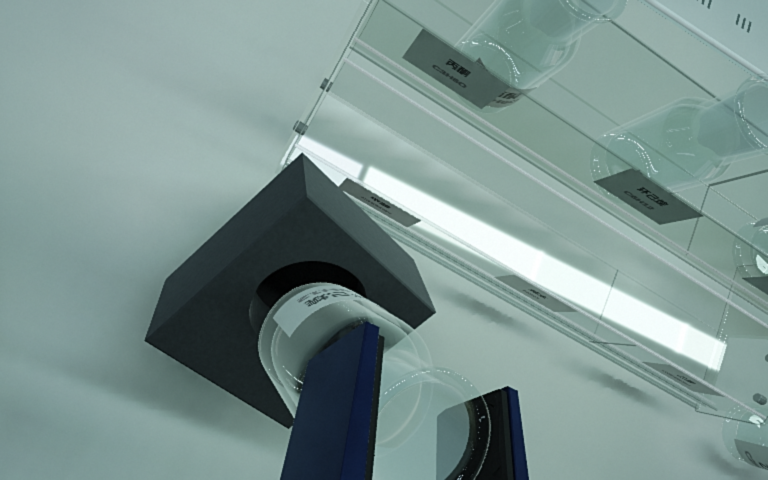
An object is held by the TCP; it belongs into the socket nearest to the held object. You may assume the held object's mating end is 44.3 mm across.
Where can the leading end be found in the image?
(315, 337)

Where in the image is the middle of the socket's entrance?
(310, 312)

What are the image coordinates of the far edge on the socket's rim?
(314, 357)

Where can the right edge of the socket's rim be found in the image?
(369, 306)

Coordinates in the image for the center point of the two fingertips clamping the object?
(413, 379)

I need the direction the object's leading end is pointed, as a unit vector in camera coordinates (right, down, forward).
[-0.40, -0.11, 0.91]

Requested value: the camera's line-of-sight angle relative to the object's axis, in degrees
24°

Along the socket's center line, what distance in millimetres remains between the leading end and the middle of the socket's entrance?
12 mm

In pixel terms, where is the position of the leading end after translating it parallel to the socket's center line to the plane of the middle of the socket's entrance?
(313, 318)

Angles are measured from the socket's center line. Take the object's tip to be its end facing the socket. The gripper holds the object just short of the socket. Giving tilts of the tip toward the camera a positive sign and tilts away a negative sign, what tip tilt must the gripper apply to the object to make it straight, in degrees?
+21°

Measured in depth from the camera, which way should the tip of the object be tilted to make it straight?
Toward the camera

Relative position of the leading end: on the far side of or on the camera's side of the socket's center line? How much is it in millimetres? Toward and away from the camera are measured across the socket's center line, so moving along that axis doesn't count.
Far side, 3 mm

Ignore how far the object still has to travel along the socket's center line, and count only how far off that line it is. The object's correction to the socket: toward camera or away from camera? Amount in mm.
Toward camera, 3 mm.

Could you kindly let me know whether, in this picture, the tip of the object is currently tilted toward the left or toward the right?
The tip is tilted toward the left.
